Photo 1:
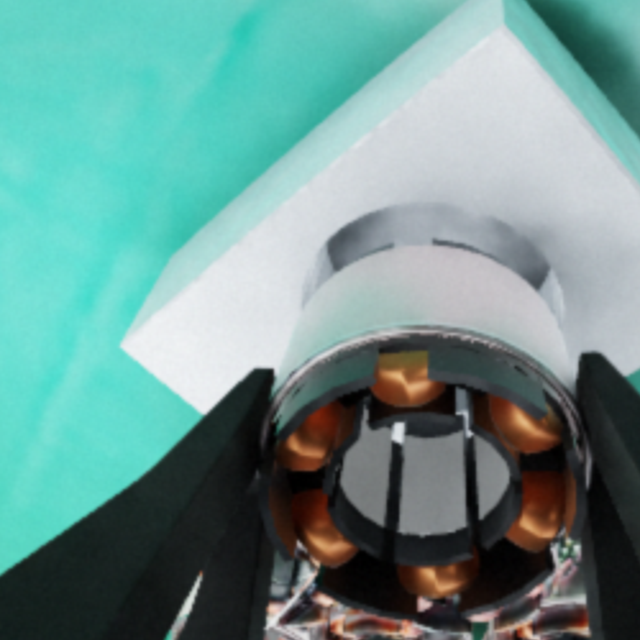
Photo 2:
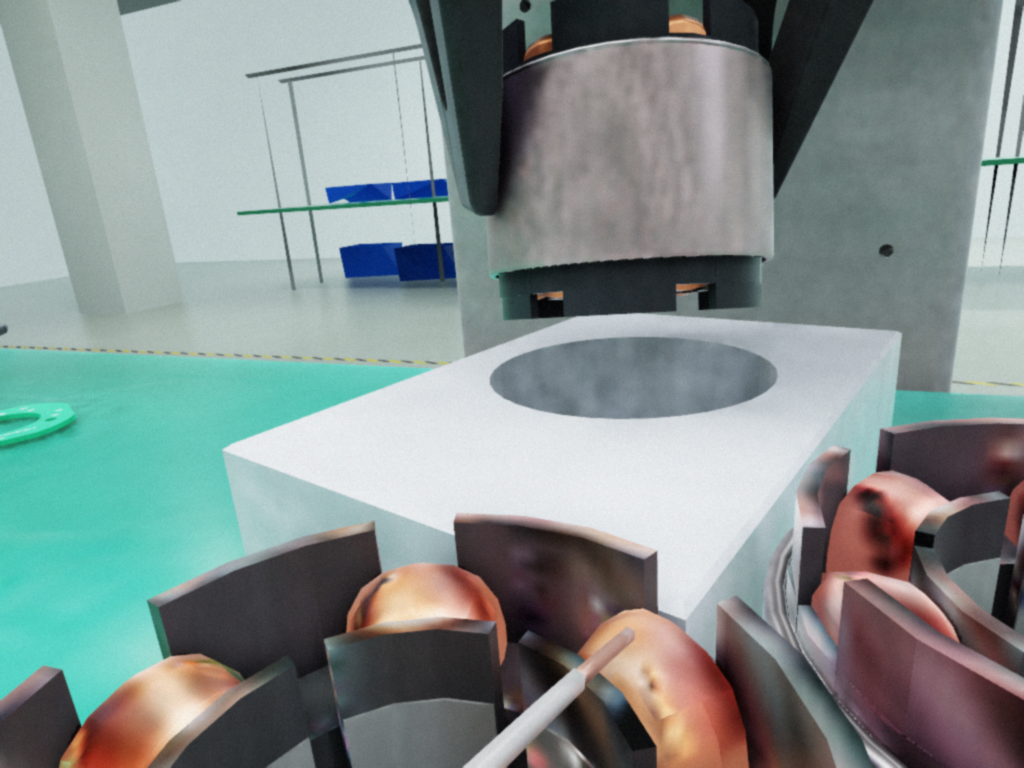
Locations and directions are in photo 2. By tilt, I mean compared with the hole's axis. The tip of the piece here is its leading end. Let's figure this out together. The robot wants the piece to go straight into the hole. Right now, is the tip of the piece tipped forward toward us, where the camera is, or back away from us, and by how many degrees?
Forward toward us, 12 degrees.
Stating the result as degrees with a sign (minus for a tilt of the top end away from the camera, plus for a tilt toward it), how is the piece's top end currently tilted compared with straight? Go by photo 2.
-12°
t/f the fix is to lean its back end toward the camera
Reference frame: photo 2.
true
